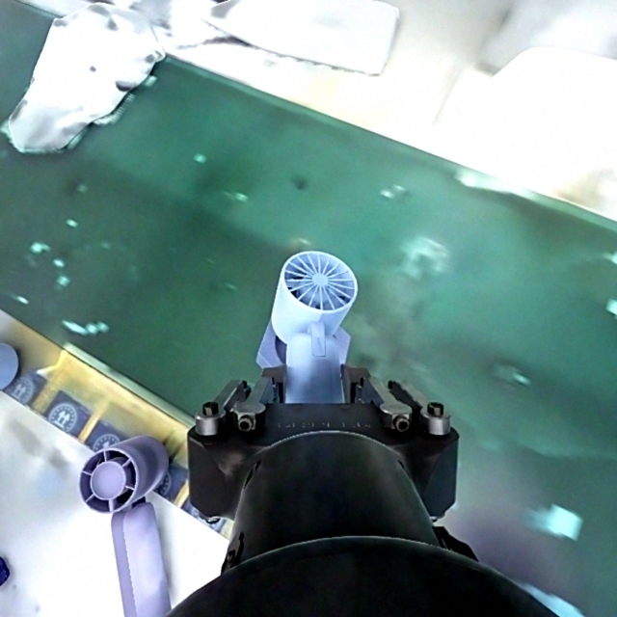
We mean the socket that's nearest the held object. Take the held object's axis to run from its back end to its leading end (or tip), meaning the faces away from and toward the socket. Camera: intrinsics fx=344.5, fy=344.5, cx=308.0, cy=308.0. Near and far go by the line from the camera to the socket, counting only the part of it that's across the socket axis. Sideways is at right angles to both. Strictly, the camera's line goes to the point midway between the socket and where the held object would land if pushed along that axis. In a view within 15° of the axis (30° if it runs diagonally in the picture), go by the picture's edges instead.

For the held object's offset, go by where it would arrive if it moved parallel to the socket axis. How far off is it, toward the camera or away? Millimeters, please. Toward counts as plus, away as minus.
-2.0 mm
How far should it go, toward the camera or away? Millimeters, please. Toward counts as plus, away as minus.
+2.0 mm
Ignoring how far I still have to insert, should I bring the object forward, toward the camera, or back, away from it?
I should bring it forward.
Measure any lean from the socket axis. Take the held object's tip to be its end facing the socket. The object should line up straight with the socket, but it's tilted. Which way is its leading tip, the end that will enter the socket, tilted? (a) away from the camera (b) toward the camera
b
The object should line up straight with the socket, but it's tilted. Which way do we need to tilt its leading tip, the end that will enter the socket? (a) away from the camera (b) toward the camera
a
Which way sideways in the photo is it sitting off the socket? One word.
left
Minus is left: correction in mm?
11.3 mm
